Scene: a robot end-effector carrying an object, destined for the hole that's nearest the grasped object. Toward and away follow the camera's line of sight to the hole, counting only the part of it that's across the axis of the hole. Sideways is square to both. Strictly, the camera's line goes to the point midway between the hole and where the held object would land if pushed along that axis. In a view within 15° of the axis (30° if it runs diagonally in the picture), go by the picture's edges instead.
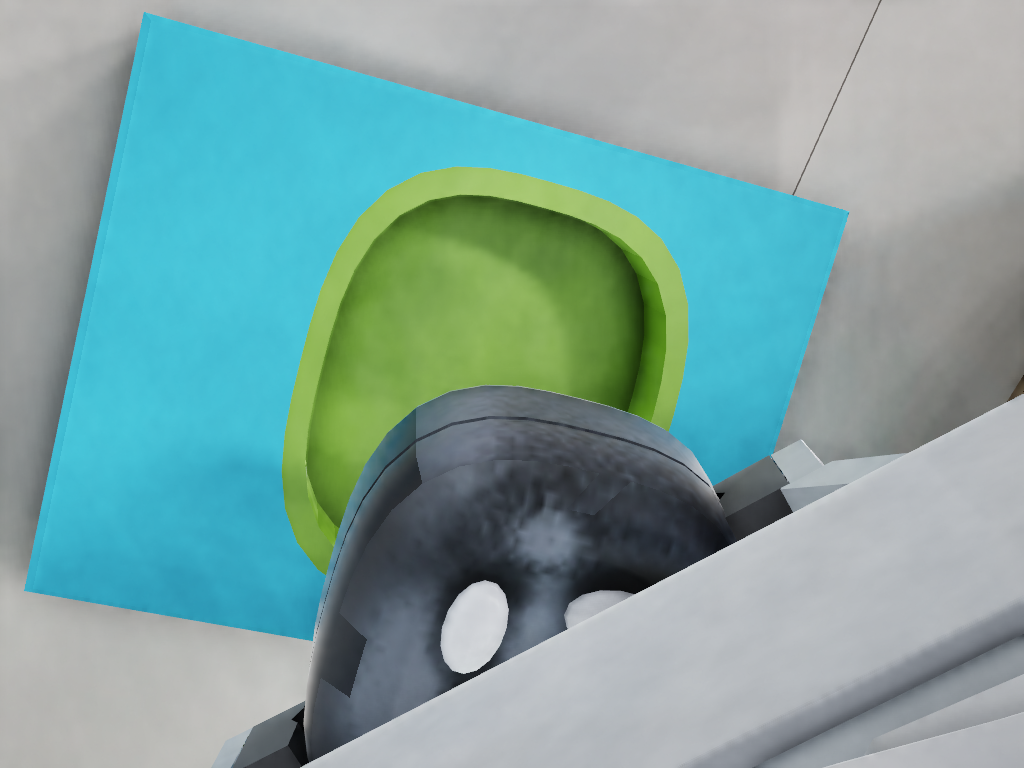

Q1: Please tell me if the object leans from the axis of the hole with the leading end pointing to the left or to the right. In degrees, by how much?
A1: right, 9°

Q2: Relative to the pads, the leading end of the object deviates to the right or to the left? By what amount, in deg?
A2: 0°

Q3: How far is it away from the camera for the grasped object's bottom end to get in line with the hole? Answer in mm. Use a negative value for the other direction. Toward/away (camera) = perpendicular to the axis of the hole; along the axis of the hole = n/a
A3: -18.3

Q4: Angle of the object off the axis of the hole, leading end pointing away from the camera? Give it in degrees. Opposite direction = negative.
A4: -5

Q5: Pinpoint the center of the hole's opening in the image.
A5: (488,405)

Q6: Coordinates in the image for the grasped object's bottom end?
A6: (511,589)

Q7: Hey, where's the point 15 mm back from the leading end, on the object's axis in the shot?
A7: (519,646)

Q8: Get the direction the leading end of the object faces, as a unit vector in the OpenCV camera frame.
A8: [-0.08, -0.37, 0.93]

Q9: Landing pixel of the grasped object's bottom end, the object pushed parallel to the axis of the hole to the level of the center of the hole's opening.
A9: (481,524)
